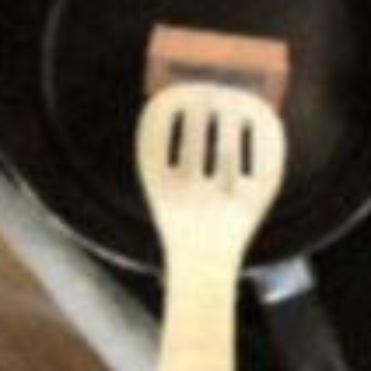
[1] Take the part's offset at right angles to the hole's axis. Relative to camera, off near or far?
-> Near
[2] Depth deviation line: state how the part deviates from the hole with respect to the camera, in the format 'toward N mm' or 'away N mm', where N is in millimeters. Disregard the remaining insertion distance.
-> toward 4.7 mm
